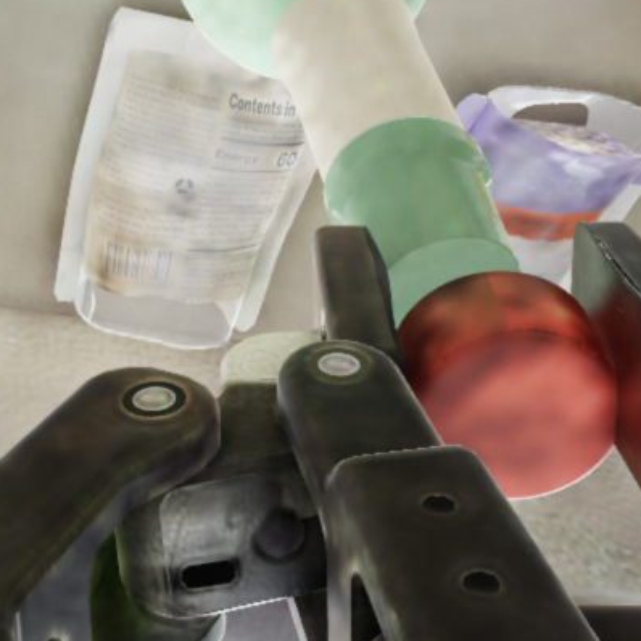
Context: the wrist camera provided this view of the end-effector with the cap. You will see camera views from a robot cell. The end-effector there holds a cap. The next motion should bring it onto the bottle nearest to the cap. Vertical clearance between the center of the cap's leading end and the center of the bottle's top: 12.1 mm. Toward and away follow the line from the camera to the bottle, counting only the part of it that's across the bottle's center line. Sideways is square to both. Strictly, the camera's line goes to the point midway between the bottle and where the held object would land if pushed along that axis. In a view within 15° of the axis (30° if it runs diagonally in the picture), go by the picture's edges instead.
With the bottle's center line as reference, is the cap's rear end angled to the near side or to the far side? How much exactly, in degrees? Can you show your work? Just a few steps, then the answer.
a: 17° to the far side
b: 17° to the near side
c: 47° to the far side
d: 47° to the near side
If it were straight, the cap would be seen about 54° from end-on
It's seen about 37° from end-on
Its rear end leans 54 - 37 = 17° to the near side, so its leading end points to the far side
Final answer: b
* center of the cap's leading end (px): (492, 355)
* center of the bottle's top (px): (447, 291)
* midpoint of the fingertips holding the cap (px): (466, 288)
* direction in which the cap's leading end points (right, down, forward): [0.03, -0.39, 0.92]
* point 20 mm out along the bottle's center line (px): (493, 410)
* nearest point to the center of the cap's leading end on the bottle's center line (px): (474, 360)
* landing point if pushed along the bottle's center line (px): (464, 286)
